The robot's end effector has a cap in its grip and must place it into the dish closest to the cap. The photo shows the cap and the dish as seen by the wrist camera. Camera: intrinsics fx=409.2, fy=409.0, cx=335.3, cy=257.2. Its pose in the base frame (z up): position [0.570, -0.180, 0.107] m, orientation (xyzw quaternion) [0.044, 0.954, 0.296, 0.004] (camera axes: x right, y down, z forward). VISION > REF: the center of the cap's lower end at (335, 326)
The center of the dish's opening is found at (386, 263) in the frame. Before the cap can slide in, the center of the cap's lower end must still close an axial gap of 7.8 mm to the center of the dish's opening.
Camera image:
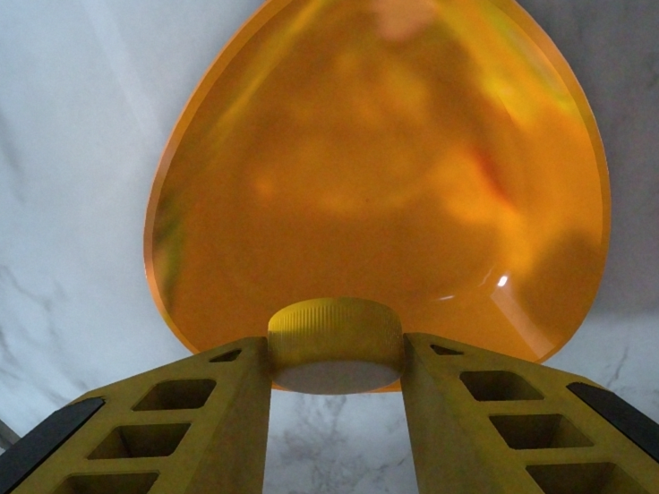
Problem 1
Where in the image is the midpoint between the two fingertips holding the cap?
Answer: (335, 343)
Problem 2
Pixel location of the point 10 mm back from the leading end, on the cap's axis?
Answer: (336, 369)
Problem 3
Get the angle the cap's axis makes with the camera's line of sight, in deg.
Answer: 67 degrees
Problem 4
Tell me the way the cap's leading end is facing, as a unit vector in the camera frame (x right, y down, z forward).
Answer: [-0.03, -0.84, 0.54]
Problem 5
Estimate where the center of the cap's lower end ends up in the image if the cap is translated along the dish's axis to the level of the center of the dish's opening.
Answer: (334, 304)
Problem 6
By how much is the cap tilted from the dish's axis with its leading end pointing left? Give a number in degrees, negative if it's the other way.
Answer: -2
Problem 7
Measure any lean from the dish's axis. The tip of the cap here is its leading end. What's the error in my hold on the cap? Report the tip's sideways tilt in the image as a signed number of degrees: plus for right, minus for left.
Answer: 2°
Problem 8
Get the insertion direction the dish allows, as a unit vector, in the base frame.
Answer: [0.00, 0.00, -1.00]
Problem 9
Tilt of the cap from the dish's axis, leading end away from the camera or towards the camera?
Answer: towards
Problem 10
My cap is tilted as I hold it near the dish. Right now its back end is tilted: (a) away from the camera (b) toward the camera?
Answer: a
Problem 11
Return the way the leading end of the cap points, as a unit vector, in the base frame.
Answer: [-0.02, -0.39, -0.92]
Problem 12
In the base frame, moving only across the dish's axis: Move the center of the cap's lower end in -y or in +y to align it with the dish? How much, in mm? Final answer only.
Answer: -y, 11.1 mm
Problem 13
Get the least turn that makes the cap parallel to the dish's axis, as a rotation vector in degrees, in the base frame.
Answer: [23, -1, 0]
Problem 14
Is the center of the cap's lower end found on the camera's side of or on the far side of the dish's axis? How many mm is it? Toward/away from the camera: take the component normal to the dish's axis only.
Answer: far side, 10.8 mm
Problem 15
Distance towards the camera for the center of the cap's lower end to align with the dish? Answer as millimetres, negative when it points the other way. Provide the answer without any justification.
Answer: 10.8
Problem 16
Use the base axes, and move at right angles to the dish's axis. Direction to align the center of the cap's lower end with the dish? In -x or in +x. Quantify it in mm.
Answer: -x, 12.8 mm
